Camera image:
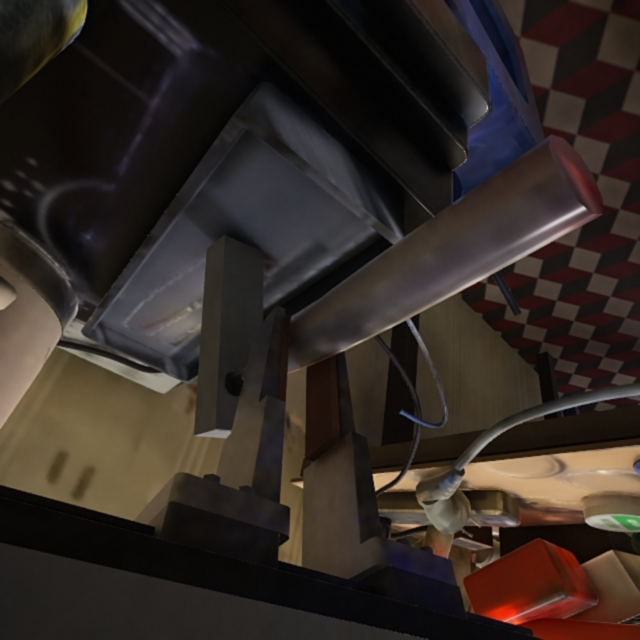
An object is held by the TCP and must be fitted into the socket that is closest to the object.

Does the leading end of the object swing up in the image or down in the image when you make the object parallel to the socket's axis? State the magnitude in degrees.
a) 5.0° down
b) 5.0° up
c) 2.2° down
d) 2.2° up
b
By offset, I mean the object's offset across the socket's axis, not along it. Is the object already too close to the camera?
No
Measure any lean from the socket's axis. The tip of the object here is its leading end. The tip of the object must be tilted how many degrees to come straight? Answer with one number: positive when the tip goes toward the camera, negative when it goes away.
+8.6°
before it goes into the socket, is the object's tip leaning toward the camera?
no
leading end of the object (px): [249, 375]
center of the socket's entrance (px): [235, 383]
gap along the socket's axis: 6.9 mm
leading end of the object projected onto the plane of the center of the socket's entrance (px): [240, 379]
